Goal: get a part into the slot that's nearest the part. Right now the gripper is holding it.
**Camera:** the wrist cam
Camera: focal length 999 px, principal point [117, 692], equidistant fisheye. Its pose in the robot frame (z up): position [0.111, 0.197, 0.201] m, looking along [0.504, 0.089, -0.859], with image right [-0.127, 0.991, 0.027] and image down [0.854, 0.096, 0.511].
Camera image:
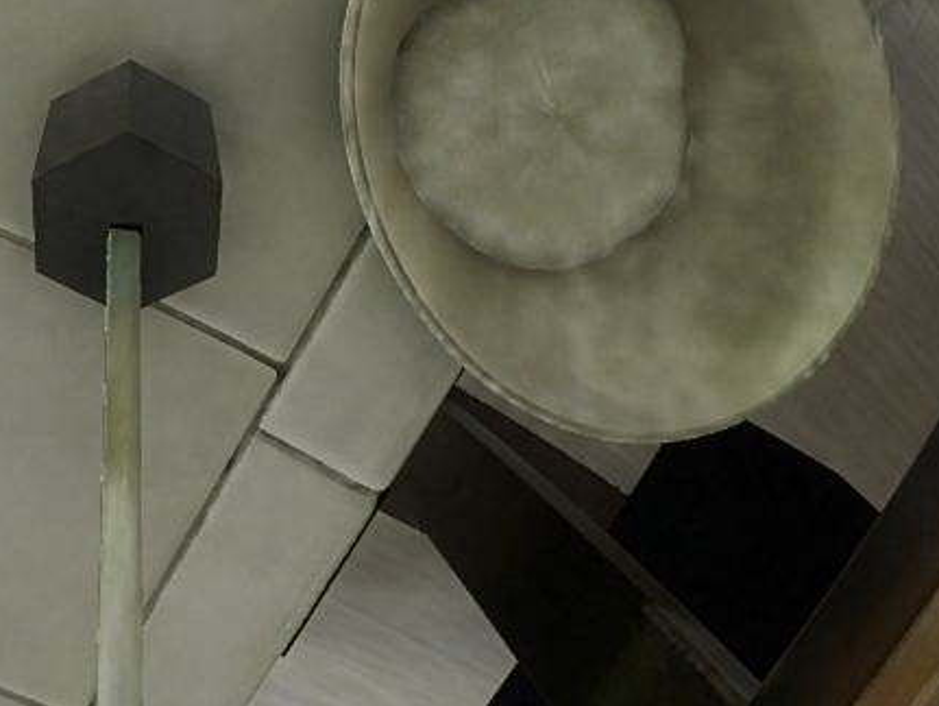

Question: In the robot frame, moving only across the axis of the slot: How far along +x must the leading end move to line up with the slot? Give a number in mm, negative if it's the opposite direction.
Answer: +2.1
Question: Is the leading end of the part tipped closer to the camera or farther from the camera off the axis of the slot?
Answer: Closer
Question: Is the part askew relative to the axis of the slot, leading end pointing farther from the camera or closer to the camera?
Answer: Closer
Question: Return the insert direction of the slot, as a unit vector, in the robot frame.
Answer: [-0.38, 0.00, -0.93]
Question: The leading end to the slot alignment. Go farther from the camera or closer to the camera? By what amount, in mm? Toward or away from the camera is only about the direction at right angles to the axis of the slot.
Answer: Farther, 2.3 mm
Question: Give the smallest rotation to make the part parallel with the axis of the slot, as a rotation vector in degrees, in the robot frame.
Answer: [1, -6, -1]
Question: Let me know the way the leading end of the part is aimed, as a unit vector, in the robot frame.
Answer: [-0.47, -0.03, -0.88]
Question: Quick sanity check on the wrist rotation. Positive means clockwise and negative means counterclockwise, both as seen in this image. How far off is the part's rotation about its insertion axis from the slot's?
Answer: 8°
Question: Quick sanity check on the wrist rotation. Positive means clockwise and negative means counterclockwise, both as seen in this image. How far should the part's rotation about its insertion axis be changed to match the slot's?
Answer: -8°
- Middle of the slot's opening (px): [126, 228]
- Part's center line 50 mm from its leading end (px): [122, 446]
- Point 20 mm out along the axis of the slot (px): [124, 285]
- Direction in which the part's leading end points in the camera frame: [0.01, -0.86, 0.52]
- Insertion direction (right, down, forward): [0.02, -0.80, 0.60]
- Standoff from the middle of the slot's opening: 6.5 mm
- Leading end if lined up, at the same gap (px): [125, 245]
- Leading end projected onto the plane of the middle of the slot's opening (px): [124, 216]
